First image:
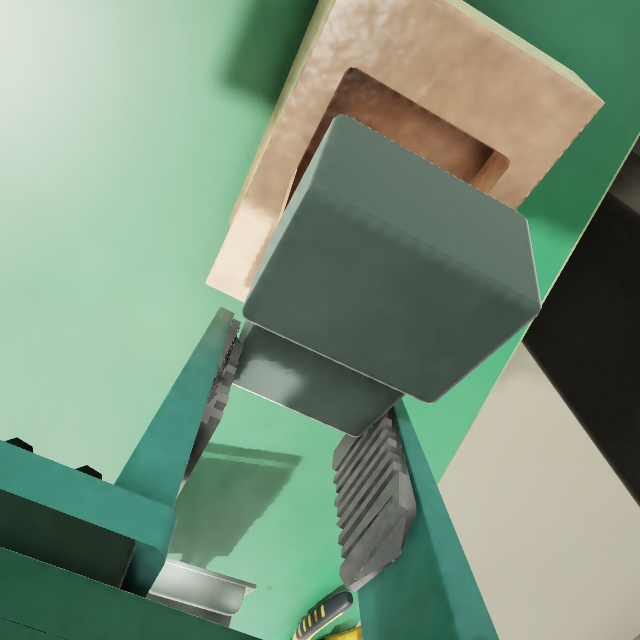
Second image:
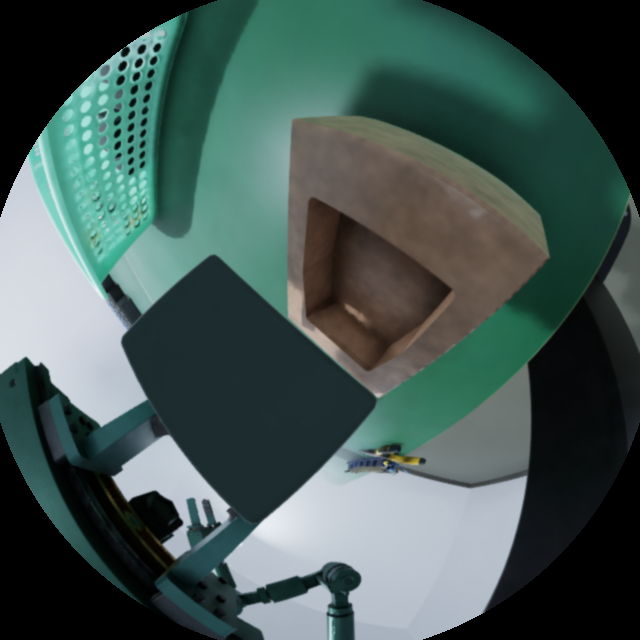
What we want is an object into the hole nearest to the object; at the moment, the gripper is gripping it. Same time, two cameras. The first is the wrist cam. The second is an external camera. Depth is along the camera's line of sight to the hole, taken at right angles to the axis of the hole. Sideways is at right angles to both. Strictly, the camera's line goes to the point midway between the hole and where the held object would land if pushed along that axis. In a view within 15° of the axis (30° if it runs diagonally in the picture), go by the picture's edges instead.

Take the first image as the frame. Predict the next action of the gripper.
Tilt the object's rear end 7 deg toward the camera, pivoting on its leading end. Then guide it straight in.
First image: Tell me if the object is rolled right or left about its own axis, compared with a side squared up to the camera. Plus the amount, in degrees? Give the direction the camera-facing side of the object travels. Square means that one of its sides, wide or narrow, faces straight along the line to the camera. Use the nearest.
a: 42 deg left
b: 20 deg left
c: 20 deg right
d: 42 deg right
c
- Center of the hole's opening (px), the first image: [369, 215]
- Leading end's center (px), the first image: [364, 264]
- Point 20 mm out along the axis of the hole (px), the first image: [364, 250]
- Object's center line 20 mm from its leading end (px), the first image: [353, 321]
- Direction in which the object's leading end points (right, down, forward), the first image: [0.18, -0.69, 0.71]
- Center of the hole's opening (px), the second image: [351, 306]
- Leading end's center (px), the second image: [294, 358]
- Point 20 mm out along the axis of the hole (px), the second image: [311, 342]
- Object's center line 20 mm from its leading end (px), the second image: [246, 405]
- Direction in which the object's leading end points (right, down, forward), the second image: [0.68, -0.66, 0.33]
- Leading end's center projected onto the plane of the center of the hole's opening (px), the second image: [352, 306]
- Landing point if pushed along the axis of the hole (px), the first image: [371, 214]
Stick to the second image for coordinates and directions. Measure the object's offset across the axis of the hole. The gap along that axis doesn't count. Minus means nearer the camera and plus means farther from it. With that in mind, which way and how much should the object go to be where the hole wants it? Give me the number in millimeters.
+0.7 mm
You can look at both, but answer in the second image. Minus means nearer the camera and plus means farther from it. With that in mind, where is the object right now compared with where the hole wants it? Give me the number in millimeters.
-0.7 mm
